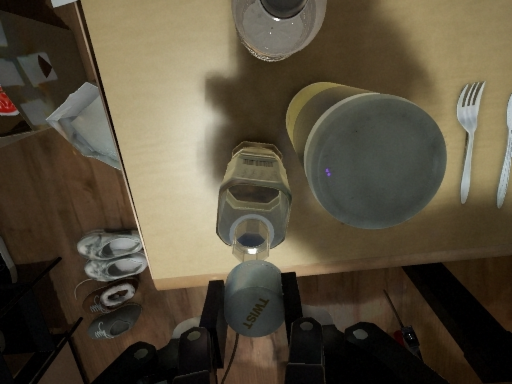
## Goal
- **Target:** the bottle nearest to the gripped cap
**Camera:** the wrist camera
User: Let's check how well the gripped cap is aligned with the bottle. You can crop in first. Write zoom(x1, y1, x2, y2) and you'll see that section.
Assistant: zoom(170, 160, 340, 330)
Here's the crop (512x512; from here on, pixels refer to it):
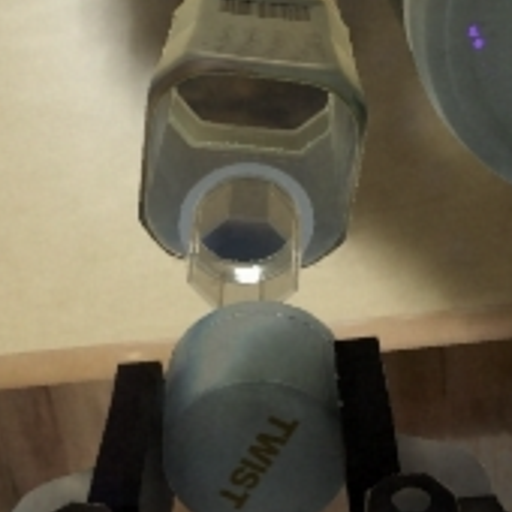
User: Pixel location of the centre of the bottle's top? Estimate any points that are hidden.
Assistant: [244, 266]
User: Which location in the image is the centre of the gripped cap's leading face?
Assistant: [257, 380]
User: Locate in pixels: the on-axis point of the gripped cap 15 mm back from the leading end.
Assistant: [256, 434]
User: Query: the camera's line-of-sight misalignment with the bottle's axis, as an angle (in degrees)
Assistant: 29
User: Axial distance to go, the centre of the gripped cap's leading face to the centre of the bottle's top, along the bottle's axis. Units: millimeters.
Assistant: 48.8 mm
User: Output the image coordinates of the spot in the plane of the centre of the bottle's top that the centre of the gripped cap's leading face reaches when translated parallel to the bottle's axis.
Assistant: [260, 247]
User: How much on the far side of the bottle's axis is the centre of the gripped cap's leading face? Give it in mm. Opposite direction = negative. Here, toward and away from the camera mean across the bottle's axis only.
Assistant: -4.9
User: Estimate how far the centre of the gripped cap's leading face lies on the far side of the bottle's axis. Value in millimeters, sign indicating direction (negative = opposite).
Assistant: -4.9
